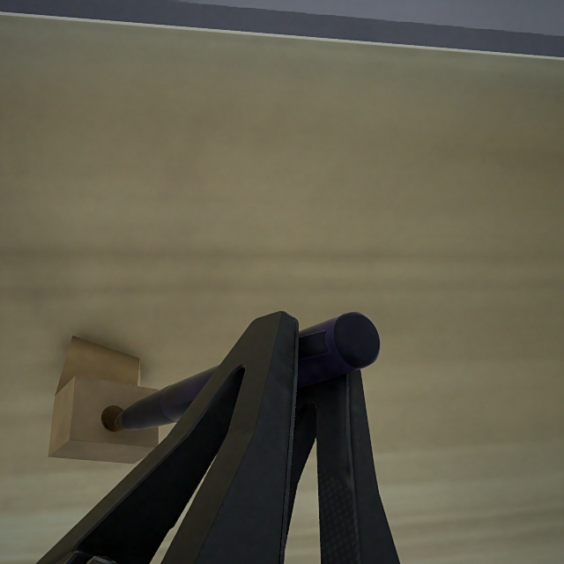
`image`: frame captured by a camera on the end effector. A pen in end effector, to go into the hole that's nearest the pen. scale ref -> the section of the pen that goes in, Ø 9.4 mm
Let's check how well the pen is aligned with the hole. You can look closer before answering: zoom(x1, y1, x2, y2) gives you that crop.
zoom(70, 350, 170, 450)
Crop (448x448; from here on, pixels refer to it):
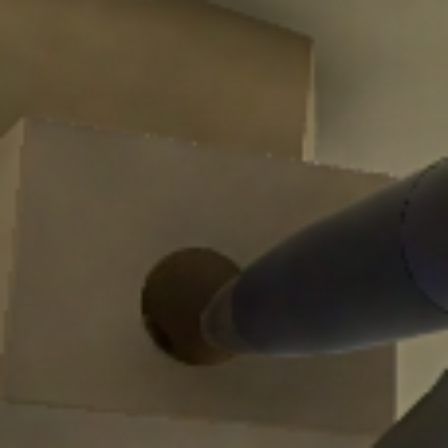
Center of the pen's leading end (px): (221, 325)
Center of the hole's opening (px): (199, 306)
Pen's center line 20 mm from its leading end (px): (319, 290)
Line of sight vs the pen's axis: 23°
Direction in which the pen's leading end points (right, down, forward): [-0.60, 0.32, 0.73]
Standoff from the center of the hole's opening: 0.4 mm
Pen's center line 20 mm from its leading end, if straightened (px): (324, 247)
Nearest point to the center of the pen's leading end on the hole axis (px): (201, 304)
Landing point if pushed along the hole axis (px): (219, 326)

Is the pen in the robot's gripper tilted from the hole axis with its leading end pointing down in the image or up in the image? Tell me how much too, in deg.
10° up

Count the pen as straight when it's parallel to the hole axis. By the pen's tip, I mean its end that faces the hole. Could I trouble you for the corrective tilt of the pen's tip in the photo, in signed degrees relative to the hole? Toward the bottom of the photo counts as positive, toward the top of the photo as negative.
+10°

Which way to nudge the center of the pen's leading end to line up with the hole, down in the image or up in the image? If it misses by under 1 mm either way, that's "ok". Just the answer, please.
Up

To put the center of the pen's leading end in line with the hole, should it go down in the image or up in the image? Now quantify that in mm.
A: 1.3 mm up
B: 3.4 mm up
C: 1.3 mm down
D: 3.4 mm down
A
